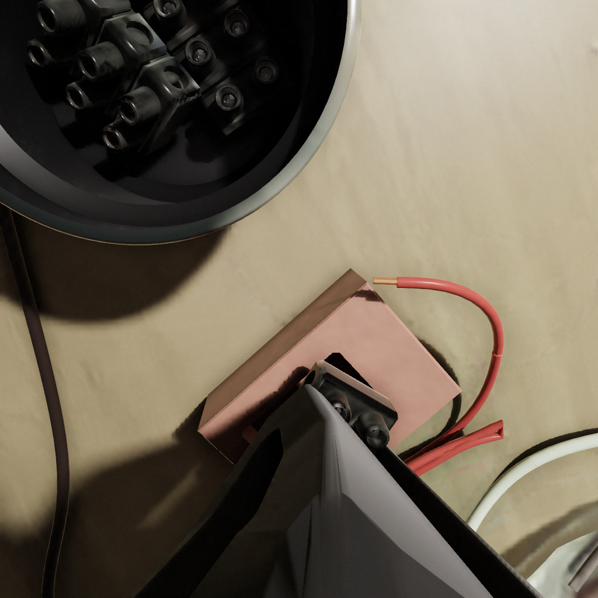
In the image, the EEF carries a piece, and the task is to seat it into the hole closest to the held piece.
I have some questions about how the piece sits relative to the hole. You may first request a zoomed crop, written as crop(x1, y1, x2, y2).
crop(200, 290, 460, 550)
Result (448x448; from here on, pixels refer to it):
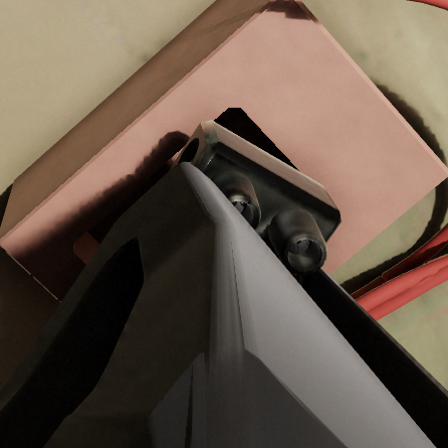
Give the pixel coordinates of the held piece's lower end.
(205, 239)
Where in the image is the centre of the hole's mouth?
(201, 227)
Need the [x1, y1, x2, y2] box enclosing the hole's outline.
[68, 102, 333, 345]
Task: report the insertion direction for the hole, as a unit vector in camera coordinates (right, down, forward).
[-0.07, -0.21, 0.97]
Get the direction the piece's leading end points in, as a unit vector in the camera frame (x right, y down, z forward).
[-0.08, -0.22, 0.97]
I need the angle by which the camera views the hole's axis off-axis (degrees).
28°
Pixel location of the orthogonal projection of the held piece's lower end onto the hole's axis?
(207, 250)
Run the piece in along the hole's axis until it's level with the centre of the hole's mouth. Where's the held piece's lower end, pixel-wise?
(200, 216)
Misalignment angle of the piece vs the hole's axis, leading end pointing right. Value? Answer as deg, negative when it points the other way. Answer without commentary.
-1
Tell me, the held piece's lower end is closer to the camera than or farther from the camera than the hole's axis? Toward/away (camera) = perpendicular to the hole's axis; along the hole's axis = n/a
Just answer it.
Closer
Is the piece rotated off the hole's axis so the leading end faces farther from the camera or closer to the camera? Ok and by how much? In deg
0°
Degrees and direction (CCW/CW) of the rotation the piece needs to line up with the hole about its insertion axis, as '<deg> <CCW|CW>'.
16 CW
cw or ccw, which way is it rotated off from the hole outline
ccw
